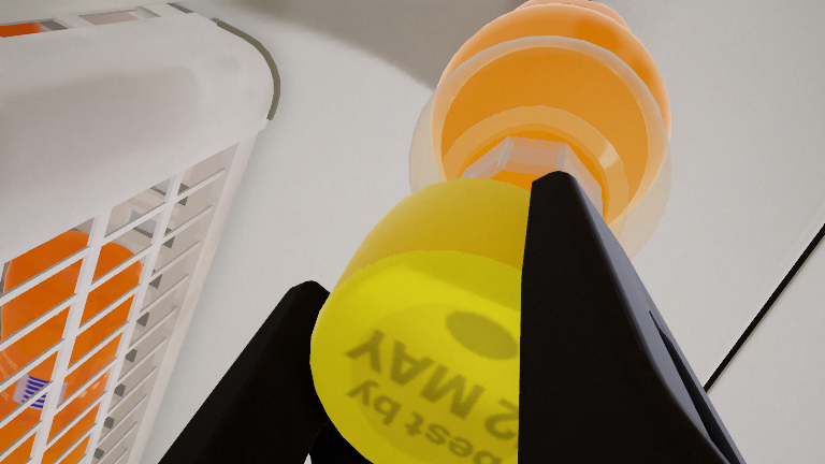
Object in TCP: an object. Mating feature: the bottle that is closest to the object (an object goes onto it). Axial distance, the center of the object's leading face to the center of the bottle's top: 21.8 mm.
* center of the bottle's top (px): (520, 237)
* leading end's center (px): (478, 290)
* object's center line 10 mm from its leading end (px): (463, 338)
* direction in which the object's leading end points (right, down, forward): [0.23, -0.41, 0.88]
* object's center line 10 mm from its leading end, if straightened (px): (464, 331)
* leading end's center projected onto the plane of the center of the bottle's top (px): (499, 227)
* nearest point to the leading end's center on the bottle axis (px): (504, 303)
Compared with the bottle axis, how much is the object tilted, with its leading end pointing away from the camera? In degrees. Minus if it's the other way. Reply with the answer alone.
-5
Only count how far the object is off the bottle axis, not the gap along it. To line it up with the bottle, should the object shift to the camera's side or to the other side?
the other side
